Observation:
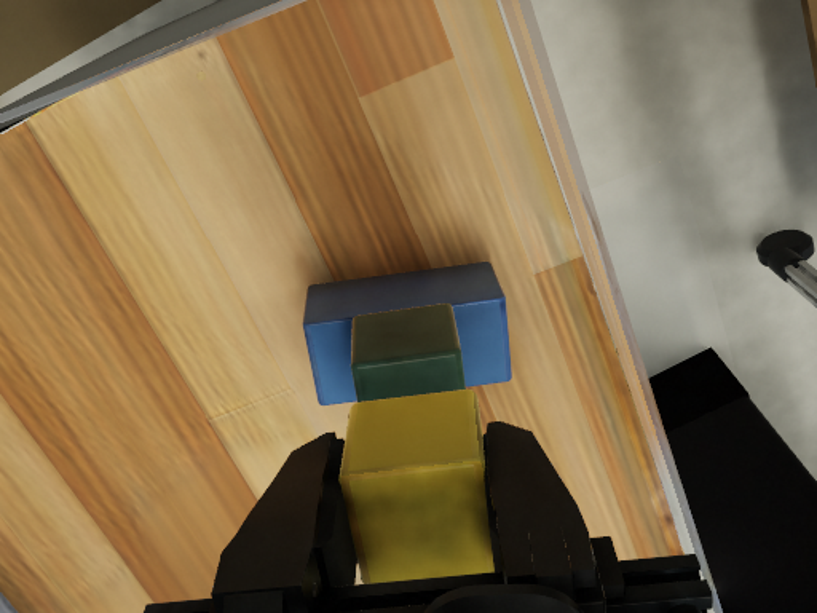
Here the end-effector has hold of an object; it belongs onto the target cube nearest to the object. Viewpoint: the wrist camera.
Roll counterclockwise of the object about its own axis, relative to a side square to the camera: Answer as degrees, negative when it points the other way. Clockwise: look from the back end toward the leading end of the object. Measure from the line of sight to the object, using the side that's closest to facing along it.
9

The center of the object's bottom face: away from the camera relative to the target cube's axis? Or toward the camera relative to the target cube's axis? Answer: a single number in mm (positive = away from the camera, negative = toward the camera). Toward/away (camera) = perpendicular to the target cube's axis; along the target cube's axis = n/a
-3.4

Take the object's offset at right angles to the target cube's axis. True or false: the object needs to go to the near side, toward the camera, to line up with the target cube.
False

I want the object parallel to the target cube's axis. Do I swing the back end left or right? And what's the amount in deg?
4 deg right

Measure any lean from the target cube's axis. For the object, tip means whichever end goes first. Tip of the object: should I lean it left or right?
Left.

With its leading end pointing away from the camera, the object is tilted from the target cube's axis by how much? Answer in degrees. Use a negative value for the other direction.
1
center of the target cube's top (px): [413, 407]
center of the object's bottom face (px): [421, 448]
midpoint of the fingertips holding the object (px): [419, 470]
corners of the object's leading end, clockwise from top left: [348, 401], [476, 385], [490, 492], [370, 505]
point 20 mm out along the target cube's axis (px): [417, 451]

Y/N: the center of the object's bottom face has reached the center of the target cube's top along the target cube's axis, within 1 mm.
no
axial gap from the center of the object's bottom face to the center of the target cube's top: 23.7 mm
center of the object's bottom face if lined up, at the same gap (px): [418, 460]
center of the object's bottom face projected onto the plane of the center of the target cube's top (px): [415, 395]
